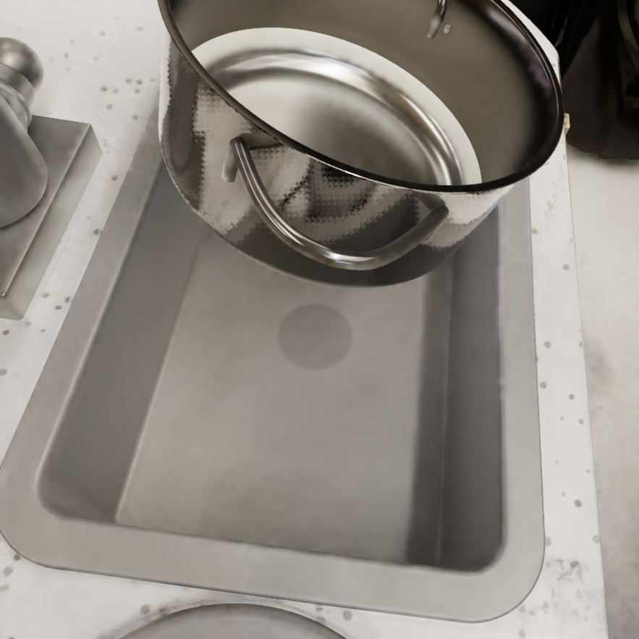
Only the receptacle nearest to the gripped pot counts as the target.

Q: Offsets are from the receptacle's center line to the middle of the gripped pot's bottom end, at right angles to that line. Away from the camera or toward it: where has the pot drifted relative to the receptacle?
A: Away from it
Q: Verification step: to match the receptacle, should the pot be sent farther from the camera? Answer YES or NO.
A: NO
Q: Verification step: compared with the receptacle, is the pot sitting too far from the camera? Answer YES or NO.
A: YES
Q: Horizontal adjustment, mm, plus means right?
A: 1.9 mm
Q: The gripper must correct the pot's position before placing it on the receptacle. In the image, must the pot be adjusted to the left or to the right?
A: To the right
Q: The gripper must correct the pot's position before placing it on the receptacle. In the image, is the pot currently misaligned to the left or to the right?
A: To the left
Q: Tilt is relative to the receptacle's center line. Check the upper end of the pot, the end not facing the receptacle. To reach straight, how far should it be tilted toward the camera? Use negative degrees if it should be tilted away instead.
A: 3.4°
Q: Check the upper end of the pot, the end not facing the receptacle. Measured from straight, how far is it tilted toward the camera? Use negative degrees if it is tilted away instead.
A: -3.4°
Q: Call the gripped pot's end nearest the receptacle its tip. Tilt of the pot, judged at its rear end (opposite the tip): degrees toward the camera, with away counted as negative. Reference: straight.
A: -3.4°
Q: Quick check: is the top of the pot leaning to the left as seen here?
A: No.
